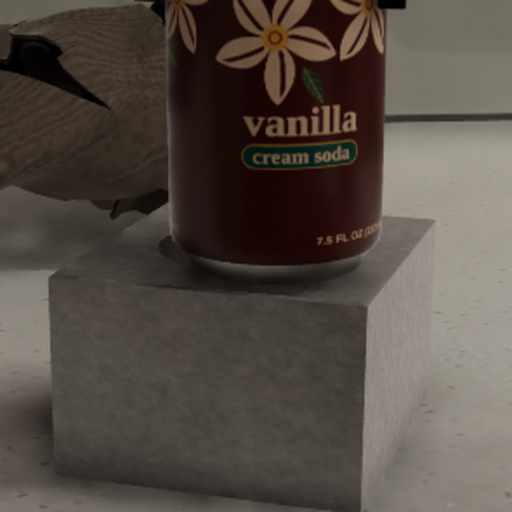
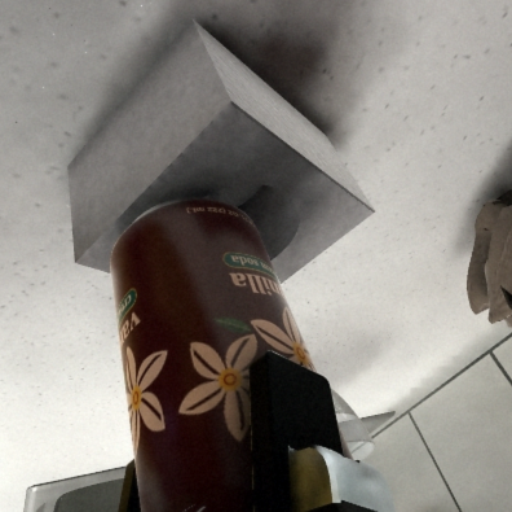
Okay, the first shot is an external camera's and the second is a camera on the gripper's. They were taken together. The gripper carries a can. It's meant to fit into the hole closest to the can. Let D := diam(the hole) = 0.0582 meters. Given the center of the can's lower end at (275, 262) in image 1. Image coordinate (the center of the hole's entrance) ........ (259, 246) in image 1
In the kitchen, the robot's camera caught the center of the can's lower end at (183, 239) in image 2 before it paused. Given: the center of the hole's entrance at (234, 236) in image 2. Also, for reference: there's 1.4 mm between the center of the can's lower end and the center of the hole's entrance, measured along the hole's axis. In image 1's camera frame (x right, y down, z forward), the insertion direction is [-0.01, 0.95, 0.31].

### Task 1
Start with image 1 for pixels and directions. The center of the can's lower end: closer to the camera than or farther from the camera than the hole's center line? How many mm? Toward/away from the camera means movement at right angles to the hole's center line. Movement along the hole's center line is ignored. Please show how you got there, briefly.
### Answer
Image 1: leading end at (275, 262), hole at (259, 246)
Image 2: leading end at (183, 239), hole at (234, 236)
Let g be the gap along the axis, d the offset away from image 1's camera, and s the offset to the right in image 1
s ≈ 4.6 mm
In image 1 it looks -4.2 mm out along the axis: 0.97 g + 0.25 d = -4.2
In image 2 it looks -19.5 mm across the axis (right is positive): 0.73 d - 0.68 s = -19.5
Solving: g = 1.5 mm, d = -22.4 mm
Answer: Closer, 22.4 mm

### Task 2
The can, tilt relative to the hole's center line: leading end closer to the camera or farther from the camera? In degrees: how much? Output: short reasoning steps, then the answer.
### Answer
If it were straight, the can would be seen about 75° from end-on
It's seen about 74° from end-on
Its tail end leans 75 - 74 = 1° closer to the camera, so its leading end points farther from the camera
Answer: Farther, 1°
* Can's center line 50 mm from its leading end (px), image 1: (276, 78)
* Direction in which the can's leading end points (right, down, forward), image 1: [0.00, 0.95, 0.32]
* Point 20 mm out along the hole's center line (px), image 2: (248, 274)
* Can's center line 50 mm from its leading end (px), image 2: (213, 352)
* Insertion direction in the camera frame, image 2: [-0.29, -0.73, 0.61]
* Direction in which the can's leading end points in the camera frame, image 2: [-0.29, -0.73, 0.62]
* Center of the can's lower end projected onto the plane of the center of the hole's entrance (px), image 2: (182, 236)
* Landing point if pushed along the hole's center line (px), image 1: (275, 266)

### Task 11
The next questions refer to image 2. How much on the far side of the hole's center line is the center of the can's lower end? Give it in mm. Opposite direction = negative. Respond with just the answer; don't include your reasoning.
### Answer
-10.4

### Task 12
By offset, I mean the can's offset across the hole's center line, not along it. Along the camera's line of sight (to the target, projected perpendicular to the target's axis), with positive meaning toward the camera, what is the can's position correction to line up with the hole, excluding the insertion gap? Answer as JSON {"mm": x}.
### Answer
{"mm": -10.4}

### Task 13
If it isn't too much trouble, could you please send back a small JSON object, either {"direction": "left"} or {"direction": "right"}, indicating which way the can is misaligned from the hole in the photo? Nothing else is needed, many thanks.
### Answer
{"direction": "left"}

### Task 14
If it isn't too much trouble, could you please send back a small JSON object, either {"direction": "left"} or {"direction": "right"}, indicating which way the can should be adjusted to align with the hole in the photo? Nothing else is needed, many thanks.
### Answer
{"direction": "right"}
